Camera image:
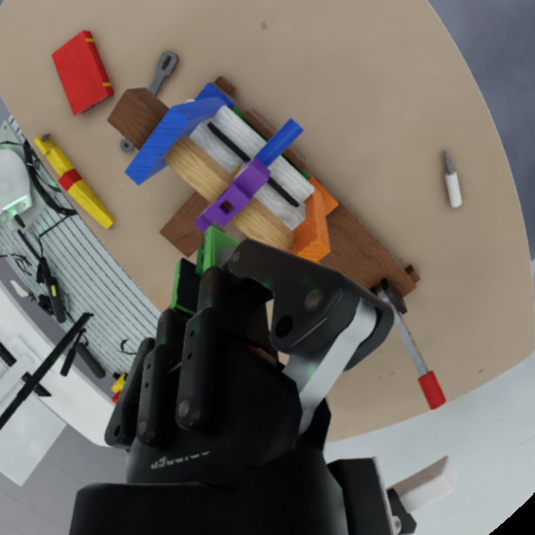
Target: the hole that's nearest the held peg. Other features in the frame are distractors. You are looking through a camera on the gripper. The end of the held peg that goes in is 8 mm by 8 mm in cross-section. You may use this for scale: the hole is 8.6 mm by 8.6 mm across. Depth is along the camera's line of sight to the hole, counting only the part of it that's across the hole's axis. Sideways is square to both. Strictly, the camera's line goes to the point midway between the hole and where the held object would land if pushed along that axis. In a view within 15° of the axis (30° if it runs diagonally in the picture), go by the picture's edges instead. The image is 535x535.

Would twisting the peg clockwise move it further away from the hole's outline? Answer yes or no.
Yes

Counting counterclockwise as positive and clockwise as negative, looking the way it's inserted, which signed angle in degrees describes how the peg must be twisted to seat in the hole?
12°

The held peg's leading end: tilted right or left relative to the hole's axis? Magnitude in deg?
Hard to tell from this view: probably between 44 degrees left and 4 degrees left. I'd look again from closer, or from another side.

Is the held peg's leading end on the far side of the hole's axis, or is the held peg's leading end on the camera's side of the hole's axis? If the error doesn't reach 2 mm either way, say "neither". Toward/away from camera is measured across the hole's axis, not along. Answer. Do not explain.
neither

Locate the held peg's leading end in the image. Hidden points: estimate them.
(216, 225)

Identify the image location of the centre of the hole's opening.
(226, 208)

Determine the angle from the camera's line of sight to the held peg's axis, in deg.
30

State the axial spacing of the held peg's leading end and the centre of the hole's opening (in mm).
30.0

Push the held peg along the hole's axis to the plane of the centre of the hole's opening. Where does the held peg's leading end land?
(226, 207)
